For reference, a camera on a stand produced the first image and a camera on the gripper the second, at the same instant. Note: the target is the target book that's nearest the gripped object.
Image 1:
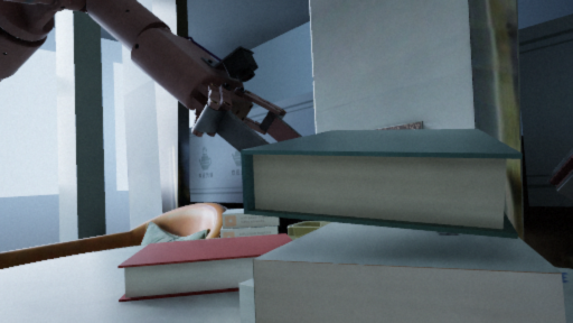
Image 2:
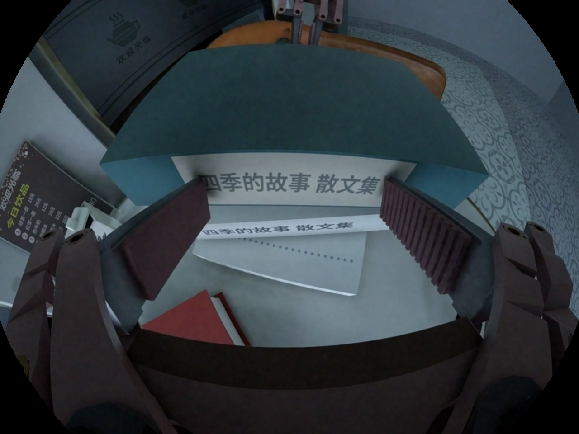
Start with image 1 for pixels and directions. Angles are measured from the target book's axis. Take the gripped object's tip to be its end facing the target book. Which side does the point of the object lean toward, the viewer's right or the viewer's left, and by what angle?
The viewer's left, 4°

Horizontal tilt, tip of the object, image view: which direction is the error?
Left

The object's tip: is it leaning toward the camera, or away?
away

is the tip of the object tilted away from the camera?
yes

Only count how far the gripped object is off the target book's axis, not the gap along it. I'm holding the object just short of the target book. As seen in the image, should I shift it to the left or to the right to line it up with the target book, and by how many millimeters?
To the right, 11 mm

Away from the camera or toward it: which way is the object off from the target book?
away

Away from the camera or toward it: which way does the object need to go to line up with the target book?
toward

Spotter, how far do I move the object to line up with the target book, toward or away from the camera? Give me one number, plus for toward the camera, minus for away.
+3 mm
